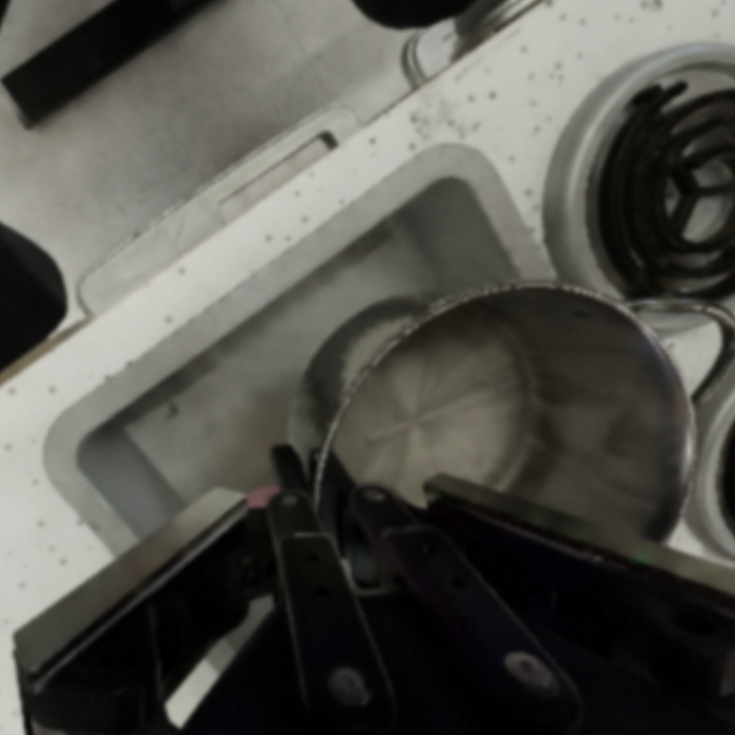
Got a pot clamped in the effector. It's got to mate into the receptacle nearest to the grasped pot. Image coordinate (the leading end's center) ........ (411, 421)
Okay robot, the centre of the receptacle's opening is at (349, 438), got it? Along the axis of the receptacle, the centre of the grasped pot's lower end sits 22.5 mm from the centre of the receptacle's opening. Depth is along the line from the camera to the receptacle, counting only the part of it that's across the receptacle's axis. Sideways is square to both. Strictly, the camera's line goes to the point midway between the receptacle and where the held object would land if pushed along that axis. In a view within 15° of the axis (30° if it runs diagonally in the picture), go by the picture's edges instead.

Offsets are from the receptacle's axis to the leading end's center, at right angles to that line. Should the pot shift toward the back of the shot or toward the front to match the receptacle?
Toward the front
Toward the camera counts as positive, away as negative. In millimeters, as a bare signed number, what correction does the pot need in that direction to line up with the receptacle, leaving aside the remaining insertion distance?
4.9
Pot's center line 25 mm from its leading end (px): (444, 442)
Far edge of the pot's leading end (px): (489, 484)
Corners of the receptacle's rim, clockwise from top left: (60, 452), (457, 163), (603, 426), (255, 678)
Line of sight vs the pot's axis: 34°
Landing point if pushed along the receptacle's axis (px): (388, 406)
